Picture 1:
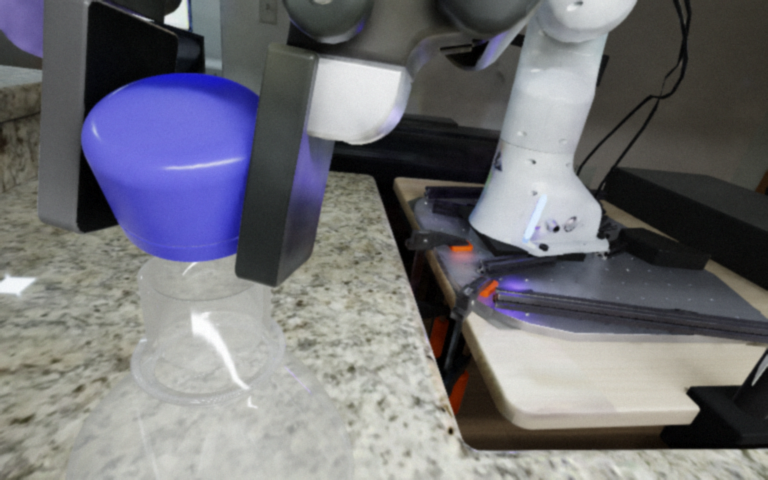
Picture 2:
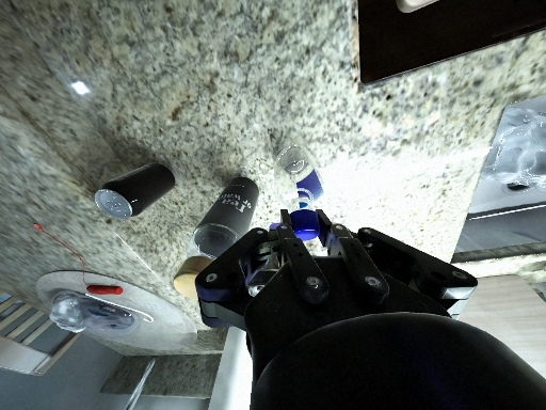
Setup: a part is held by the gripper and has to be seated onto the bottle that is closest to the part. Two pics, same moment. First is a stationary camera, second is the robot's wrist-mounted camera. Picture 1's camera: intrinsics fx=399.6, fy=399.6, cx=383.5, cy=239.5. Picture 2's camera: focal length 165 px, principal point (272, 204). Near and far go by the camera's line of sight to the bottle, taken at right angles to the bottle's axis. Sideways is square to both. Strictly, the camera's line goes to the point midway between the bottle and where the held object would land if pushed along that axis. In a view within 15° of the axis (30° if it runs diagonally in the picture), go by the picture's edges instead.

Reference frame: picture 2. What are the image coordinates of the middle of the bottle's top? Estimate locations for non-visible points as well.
(301, 210)

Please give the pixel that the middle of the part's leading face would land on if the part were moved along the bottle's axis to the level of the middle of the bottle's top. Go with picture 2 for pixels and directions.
(300, 209)

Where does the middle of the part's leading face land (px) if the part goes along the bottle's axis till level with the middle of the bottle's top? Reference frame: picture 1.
(210, 265)

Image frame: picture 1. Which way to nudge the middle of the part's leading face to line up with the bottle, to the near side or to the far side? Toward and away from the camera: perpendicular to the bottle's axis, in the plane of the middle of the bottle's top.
Near side

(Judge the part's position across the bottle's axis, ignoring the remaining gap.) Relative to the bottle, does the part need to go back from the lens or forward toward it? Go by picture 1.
Forward toward the lens, 1.6 mm.

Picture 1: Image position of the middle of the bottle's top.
(208, 269)

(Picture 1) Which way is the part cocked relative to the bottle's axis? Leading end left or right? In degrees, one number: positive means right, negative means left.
9.0

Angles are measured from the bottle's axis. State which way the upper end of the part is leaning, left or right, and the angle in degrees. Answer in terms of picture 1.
Left, 9.0 degrees

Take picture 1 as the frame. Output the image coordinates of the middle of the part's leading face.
(206, 201)

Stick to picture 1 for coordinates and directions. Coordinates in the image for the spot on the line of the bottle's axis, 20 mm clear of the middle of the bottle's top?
(202, 176)

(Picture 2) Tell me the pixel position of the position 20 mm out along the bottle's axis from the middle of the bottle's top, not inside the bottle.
(302, 222)

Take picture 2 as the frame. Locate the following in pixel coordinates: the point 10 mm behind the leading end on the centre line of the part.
(303, 226)

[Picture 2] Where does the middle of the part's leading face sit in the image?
(301, 217)

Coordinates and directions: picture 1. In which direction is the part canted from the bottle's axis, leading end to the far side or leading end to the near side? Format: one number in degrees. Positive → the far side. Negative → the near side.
22.5

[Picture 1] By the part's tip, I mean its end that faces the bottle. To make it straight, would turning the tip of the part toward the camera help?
Yes

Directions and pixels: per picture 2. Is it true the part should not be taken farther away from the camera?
No

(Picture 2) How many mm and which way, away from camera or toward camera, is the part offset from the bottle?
1.7 mm toward the camera.
